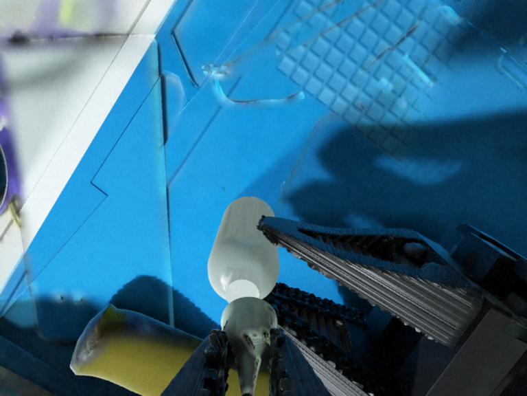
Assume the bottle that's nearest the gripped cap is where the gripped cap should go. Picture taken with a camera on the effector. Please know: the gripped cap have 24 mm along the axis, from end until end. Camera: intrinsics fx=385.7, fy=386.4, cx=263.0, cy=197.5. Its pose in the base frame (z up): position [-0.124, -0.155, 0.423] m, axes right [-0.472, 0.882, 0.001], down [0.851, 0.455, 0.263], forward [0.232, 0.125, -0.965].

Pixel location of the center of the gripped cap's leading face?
(249, 319)

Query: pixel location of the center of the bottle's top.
(242, 294)

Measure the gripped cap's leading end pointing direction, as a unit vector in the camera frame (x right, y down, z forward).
[-0.01, -0.39, 0.92]

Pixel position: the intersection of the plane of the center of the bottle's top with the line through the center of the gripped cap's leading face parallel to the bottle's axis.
(251, 282)

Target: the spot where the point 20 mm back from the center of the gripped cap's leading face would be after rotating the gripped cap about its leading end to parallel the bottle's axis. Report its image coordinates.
(246, 371)

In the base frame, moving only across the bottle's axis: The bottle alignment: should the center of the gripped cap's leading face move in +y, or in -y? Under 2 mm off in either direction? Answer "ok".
ok

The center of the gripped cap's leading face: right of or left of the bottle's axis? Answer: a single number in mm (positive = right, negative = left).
2.6

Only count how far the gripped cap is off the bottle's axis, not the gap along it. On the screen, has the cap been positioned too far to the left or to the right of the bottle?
It has been positioned too far to the right.

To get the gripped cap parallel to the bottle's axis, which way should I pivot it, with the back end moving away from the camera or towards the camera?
Towards

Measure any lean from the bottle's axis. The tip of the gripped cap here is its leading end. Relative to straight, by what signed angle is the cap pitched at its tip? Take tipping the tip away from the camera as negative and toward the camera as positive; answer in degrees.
+8°

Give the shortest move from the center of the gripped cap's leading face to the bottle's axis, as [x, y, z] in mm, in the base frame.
[5.3, -0.5, 0.0]

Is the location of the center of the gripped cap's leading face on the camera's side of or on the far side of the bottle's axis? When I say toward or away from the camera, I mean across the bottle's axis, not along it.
Camera's side

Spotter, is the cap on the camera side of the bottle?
Yes

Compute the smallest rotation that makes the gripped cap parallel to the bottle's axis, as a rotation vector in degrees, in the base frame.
[4, -7, 0]
